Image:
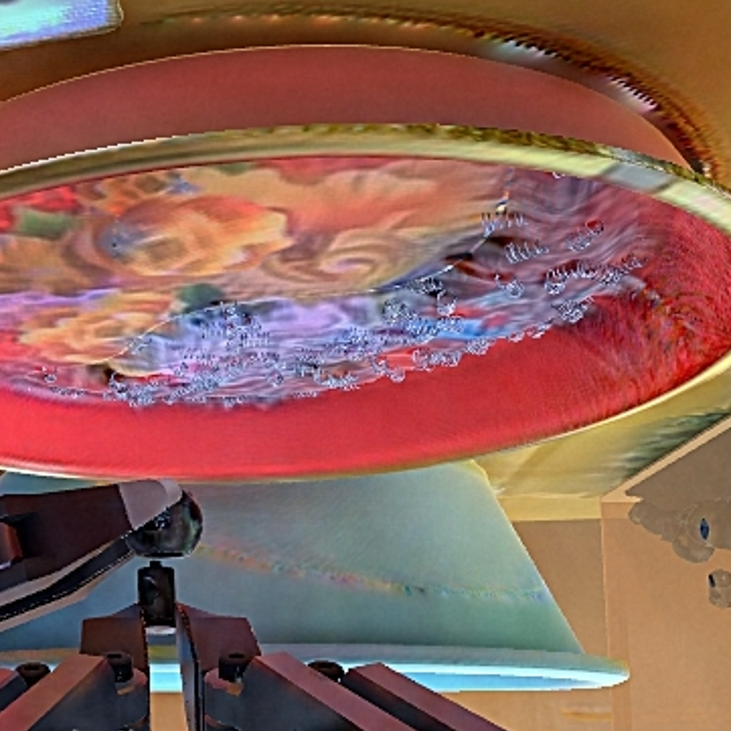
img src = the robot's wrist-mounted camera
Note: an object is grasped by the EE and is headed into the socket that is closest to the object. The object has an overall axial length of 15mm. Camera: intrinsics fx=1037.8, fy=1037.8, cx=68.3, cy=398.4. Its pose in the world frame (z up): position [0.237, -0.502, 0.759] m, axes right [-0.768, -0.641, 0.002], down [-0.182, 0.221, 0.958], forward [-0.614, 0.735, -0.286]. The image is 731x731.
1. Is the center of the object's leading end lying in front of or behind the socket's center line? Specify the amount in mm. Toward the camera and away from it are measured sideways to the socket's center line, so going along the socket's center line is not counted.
Unclear from this view: probably between 6.0 mm in front and 7.0 mm behind. I'd look again from closer, or from another side.
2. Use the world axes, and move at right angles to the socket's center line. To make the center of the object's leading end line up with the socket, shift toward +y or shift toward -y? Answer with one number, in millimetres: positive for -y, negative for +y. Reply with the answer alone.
2.9
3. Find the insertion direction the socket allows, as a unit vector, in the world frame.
[0.00, 0.00, -1.00]
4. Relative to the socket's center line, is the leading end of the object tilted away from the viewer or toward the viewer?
away
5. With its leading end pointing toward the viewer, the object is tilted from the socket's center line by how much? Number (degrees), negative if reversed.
-7
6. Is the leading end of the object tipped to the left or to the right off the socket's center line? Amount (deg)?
left, 1 degree
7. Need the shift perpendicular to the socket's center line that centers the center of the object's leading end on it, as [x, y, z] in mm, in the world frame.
[0.4, -2.9, 0.0]
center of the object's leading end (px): (155, 561)
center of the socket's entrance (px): (163, 555)
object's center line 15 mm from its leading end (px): (158, 629)
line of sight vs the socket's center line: 82 degrees
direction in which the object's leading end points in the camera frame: [0.00, -0.92, 0.40]
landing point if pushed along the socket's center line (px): (155, 556)
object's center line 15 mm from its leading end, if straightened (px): (157, 630)
